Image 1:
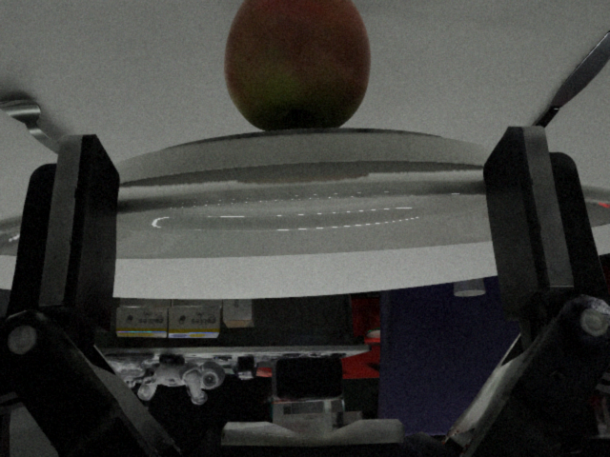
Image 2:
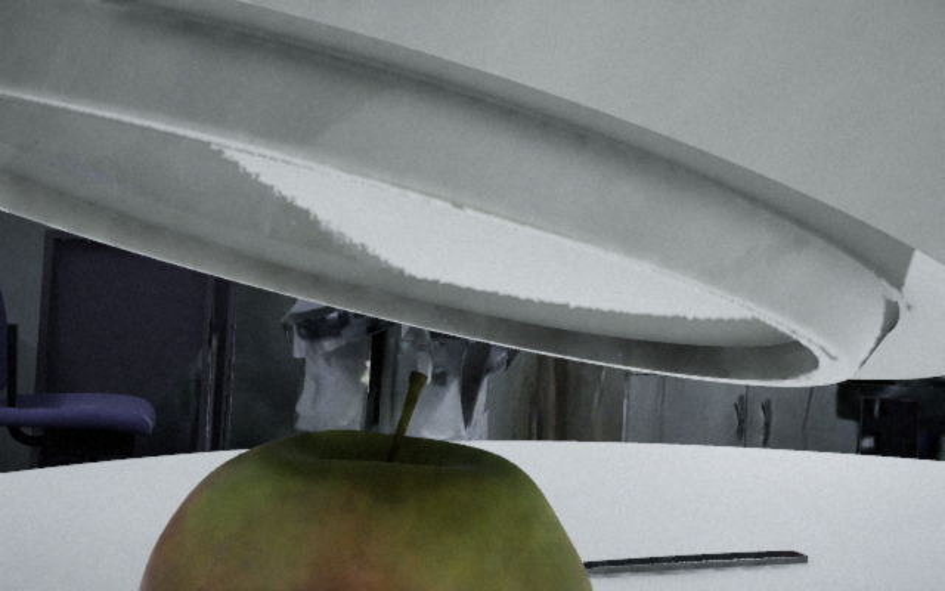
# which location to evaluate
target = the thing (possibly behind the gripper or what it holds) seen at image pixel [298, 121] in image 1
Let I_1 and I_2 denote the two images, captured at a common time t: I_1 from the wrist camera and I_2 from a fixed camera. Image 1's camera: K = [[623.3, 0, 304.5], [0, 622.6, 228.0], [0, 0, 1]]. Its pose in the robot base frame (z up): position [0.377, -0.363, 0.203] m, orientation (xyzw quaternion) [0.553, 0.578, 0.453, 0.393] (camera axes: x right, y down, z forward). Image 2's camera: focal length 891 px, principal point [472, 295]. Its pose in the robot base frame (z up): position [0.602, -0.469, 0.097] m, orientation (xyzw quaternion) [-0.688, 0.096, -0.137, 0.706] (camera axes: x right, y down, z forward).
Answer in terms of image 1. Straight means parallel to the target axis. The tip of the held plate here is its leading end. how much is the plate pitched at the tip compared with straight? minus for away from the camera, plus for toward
+11.4°

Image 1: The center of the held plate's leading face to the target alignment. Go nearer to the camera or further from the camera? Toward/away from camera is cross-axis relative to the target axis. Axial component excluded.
Further

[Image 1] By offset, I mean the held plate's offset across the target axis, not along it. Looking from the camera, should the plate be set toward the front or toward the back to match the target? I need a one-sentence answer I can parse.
It should be set toward the back.
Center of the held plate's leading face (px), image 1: [300, 168]
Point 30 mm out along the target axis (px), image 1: [301, 184]
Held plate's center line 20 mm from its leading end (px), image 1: [303, 214]
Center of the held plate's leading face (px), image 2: [342, 276]
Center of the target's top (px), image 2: [381, 453]
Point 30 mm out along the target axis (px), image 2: [392, 251]
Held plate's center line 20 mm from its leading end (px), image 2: [376, 146]
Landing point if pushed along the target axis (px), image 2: [332, 453]
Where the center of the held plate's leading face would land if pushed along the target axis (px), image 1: [298, 114]
